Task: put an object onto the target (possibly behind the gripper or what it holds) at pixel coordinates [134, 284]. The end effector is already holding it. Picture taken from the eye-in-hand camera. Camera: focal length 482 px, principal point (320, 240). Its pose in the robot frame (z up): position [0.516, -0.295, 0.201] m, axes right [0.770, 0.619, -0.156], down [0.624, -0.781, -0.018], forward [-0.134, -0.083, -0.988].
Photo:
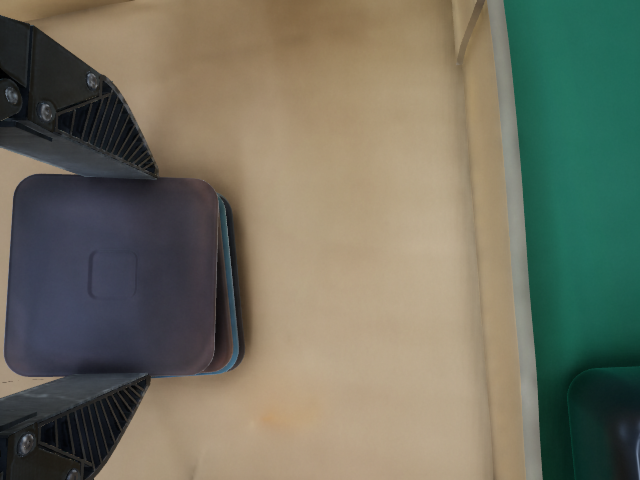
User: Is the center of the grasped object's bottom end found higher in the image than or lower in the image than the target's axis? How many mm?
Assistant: Higher, 4.7 mm

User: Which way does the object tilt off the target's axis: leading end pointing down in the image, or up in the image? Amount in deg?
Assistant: Down, 2°

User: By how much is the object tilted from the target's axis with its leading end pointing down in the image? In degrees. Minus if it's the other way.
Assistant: 2

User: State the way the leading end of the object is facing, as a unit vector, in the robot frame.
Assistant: [-0.16, -0.21, -0.97]

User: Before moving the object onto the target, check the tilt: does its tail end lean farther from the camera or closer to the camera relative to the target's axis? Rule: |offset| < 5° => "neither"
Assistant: Closer

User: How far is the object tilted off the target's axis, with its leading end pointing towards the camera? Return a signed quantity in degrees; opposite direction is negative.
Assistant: -15

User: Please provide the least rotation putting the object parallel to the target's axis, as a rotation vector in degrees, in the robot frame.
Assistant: [12, -9, 0]

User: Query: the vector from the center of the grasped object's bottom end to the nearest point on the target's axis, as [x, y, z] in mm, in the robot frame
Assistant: [3.4, -3.2, 0.0]

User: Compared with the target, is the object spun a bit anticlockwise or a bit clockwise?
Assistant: clockwise
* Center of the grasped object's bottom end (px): (115, 274)
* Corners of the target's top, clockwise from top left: (42, 203), (213, 180), (232, 371), (58, 384)
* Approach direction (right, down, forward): [0.16, 0.02, 0.99]
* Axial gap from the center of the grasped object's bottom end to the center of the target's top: 11.9 mm
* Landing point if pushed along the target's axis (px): (132, 272)
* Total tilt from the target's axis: 15°
